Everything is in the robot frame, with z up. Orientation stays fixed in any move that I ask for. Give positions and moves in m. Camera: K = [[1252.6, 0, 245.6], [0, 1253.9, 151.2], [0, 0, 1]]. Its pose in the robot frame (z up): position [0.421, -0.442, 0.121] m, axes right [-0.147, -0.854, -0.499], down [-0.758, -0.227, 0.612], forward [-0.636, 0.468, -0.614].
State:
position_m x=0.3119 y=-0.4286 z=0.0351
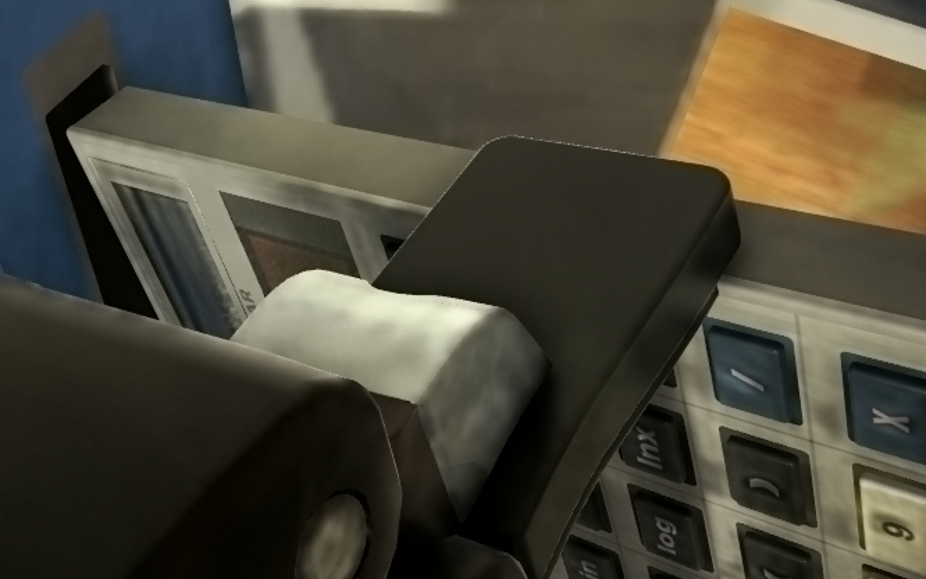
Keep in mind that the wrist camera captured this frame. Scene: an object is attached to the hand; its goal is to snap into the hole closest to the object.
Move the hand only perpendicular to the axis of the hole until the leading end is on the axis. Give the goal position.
x=0.3119 y=-0.4286 z=0.0347
